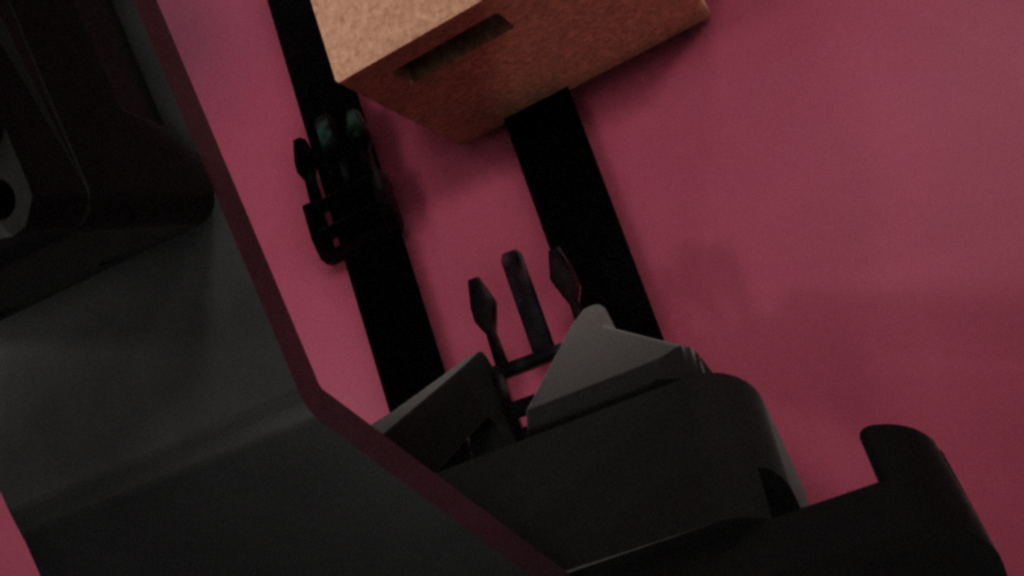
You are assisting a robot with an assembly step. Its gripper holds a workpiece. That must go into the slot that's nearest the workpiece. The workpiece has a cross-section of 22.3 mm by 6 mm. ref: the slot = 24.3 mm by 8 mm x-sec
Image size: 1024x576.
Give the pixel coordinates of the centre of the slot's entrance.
(452, 49)

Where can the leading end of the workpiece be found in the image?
(510, 253)

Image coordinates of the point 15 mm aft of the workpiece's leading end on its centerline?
(535, 324)

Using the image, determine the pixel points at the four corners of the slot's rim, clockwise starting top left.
(390, 72), (497, 12), (514, 27), (411, 84)

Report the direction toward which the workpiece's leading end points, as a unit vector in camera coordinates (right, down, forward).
[-0.32, -0.91, 0.26]

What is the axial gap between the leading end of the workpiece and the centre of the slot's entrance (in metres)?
0.040 m

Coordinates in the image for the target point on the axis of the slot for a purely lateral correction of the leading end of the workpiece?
(516, 234)

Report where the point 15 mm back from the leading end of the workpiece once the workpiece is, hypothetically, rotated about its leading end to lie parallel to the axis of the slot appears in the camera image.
(534, 325)

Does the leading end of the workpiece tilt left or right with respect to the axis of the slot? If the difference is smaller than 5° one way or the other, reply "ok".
ok

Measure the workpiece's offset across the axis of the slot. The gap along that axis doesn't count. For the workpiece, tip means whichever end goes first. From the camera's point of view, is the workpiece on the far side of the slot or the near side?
The far side

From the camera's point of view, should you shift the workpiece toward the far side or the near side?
The near side

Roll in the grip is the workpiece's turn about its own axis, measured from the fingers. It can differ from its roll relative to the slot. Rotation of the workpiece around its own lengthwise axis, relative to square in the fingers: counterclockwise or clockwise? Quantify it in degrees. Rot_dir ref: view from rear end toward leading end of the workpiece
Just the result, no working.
Clockwise, 10°

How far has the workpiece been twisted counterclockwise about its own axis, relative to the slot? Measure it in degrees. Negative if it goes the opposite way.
-17
